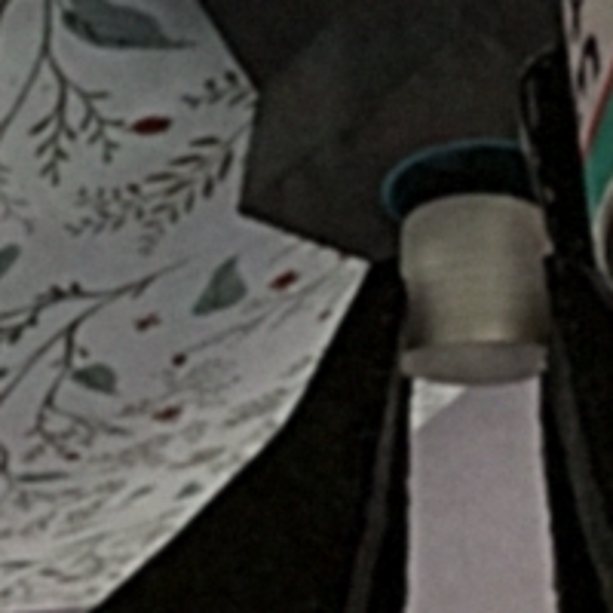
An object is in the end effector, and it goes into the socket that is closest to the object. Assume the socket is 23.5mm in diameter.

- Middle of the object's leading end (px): (476, 229)
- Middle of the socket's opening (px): (475, 194)
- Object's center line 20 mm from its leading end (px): (478, 363)
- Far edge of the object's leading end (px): (479, 260)
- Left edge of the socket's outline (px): (390, 200)
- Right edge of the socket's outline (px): (560, 184)
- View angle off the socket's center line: 57.3 degrees
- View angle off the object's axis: 61.2 degrees
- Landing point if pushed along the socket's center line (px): (473, 200)

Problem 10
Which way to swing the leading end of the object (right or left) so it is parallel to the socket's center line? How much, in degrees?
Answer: Left, 3.5 degrees

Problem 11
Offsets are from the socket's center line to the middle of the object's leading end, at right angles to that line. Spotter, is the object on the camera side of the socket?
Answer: No

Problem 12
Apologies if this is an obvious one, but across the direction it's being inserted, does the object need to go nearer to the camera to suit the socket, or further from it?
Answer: nearer
